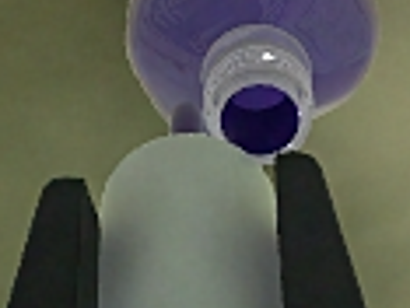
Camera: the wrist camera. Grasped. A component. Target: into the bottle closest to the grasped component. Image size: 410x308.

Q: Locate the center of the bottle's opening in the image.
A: (260, 121)
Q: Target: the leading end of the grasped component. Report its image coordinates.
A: (186, 114)
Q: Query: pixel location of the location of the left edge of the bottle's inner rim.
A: (221, 122)
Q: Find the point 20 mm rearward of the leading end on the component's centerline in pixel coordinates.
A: (188, 183)
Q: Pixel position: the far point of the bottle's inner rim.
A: (260, 155)
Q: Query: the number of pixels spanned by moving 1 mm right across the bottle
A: 8.6
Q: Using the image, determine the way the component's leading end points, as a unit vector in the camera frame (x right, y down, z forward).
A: [-0.01, -0.41, 0.91]
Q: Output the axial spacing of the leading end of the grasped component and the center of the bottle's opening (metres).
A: 0.0026
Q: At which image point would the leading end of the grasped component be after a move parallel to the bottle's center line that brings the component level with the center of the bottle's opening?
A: (186, 104)
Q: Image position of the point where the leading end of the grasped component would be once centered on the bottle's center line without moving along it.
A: (260, 130)
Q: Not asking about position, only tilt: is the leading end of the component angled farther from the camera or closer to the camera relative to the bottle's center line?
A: Farther
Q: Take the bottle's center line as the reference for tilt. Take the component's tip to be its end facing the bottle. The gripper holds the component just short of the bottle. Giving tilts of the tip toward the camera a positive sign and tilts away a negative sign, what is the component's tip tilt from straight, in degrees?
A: -5°
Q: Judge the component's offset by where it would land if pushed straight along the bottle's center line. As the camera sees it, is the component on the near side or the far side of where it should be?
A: the near side
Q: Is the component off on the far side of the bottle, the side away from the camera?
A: No
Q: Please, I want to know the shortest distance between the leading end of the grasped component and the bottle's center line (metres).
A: 0.0088
